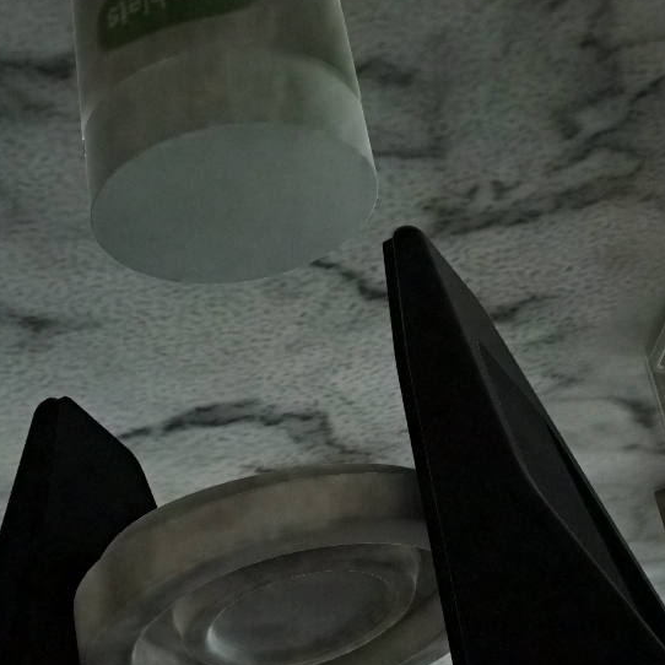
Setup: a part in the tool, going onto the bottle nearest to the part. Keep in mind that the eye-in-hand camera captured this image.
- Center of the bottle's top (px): (236, 211)
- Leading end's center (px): (285, 554)
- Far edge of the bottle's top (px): (246, 285)
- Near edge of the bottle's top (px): (223, 124)
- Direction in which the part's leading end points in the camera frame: [-0.15, -0.75, 0.64]
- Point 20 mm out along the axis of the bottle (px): (263, 396)
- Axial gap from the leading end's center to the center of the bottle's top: 36.8 mm
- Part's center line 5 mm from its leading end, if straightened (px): (294, 616)
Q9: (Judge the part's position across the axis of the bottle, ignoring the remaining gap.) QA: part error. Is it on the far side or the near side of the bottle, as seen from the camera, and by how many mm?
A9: Near side, 6.0 mm
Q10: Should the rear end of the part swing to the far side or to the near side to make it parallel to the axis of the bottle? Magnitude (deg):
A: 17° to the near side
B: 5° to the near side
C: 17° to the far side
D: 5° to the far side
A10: D
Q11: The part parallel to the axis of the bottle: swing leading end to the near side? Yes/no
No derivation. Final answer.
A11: Yes
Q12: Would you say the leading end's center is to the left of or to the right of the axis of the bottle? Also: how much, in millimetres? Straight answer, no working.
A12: 0.1 mm left
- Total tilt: 5°
